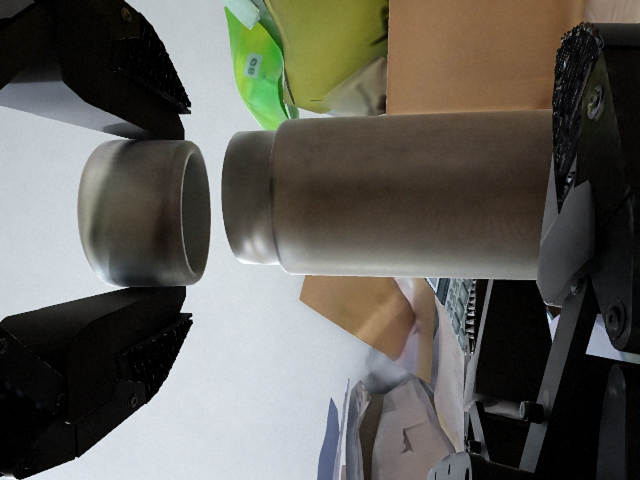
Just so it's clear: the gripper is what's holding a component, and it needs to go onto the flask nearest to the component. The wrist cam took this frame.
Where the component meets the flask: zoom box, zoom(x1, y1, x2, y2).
zoom(30, 70, 350, 390)
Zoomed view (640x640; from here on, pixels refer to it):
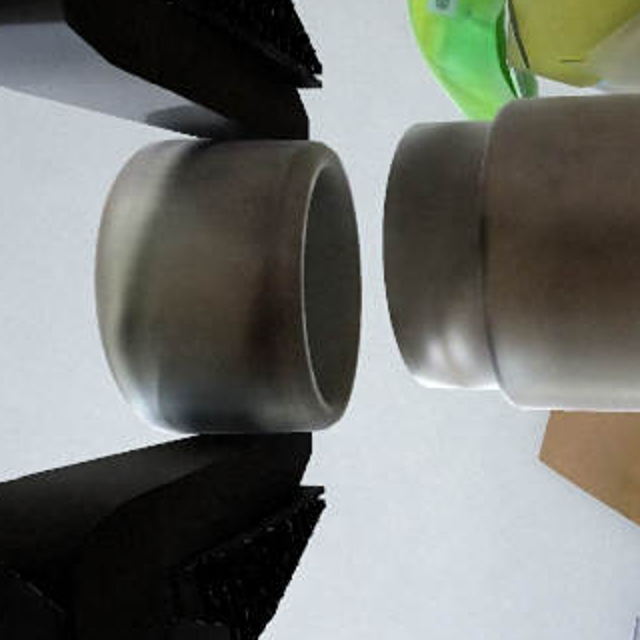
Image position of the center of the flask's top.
[431, 257]
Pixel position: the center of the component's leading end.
[335, 287]
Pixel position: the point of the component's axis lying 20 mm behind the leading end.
[240, 287]
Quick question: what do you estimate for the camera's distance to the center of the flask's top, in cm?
16.5 cm
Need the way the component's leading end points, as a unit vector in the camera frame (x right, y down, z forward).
[1.00, 0.00, 0.09]
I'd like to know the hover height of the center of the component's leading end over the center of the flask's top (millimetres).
23.3 mm
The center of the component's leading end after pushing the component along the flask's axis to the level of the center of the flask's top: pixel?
[439, 286]
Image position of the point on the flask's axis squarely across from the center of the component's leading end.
[325, 259]
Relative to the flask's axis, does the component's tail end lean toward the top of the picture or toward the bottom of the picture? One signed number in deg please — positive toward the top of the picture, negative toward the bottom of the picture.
1.0
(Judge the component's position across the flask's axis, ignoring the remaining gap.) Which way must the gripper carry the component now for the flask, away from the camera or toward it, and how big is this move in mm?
Toward the camera, 4.1 mm.
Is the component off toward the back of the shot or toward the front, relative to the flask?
Toward the back
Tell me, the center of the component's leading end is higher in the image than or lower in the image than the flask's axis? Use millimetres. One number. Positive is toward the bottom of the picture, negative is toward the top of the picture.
6.1
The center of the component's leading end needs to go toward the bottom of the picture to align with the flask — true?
no
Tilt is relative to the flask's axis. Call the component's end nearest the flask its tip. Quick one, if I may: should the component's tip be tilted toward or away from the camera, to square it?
Toward
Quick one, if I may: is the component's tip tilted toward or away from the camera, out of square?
Away
